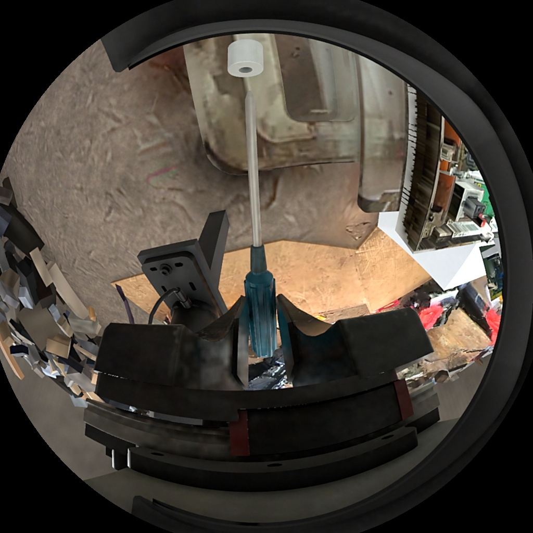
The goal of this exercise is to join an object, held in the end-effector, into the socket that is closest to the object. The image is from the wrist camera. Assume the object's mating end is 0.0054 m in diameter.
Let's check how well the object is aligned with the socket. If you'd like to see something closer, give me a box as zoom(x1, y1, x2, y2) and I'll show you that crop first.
zoom(200, 50, 310, 160)
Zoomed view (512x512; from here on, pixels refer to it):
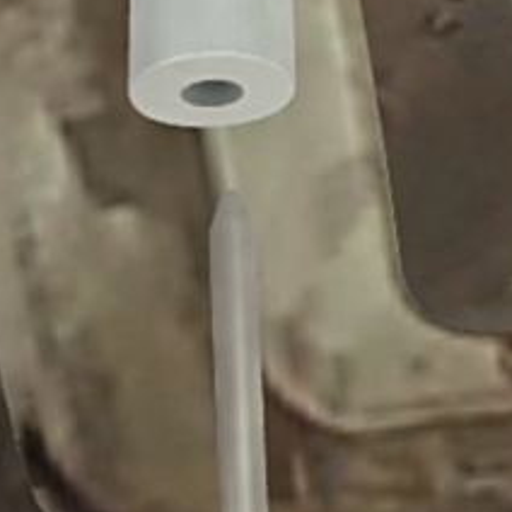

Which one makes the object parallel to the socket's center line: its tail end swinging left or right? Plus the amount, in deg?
0 degrees

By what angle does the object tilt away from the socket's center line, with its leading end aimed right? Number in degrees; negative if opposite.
0

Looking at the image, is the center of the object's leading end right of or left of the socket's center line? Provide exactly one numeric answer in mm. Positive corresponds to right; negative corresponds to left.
2

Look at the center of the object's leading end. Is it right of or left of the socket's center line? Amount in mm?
right, 2 mm

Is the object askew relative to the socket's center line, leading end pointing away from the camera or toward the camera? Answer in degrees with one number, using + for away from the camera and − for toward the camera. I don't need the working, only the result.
0

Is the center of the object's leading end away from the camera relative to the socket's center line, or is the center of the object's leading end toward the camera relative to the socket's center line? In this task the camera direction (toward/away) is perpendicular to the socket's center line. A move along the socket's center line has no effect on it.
away

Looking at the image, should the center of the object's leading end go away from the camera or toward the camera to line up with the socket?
toward
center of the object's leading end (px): x=230, y=189
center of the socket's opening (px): x=212, y=93
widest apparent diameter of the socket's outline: 65 px
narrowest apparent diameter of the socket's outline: 27 px
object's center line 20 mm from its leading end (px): x=235, y=331
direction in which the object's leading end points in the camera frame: [-0.04, -0.89, -0.46]
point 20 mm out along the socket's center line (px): x=215, y=234

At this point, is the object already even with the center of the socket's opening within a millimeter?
no
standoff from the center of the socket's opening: 10 mm
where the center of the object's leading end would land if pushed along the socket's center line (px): x=229, y=124
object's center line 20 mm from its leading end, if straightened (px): x=234, y=331
